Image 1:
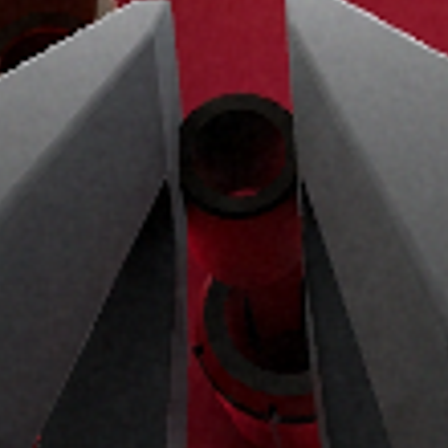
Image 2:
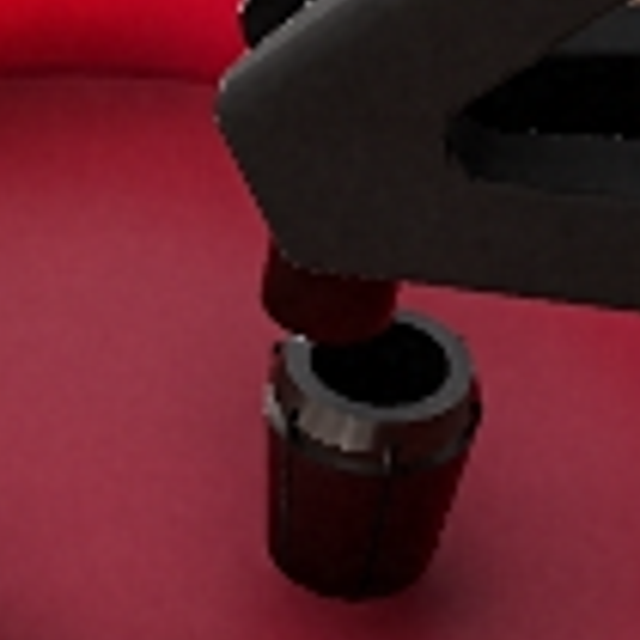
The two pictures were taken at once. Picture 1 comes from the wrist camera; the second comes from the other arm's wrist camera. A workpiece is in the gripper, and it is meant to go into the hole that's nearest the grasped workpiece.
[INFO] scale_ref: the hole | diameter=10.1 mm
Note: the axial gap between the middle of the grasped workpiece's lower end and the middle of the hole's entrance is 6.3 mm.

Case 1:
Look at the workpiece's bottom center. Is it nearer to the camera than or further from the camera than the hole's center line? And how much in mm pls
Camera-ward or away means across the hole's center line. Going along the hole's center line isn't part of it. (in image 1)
4 mm further

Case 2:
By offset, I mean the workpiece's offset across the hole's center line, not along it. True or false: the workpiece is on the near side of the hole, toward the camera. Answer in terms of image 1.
False

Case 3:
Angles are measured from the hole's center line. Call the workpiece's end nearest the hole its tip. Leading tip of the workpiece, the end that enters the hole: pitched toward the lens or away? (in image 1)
Away

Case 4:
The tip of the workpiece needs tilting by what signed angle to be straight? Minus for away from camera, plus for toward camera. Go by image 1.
+3°
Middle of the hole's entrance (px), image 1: (289, 310)
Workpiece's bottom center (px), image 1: (249, 229)
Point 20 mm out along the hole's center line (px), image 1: (278, 203)
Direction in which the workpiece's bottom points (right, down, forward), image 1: [0.03, 0.55, 0.84]
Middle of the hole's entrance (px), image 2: (379, 361)
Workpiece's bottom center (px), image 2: (325, 305)
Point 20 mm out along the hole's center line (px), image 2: (418, 129)
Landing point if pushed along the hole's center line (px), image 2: (315, 375)
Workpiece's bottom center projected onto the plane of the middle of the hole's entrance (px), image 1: (254, 261)

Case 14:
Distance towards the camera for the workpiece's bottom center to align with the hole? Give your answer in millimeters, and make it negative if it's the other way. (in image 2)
-2

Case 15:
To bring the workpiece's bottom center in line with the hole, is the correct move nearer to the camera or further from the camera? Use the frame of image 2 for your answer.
Further
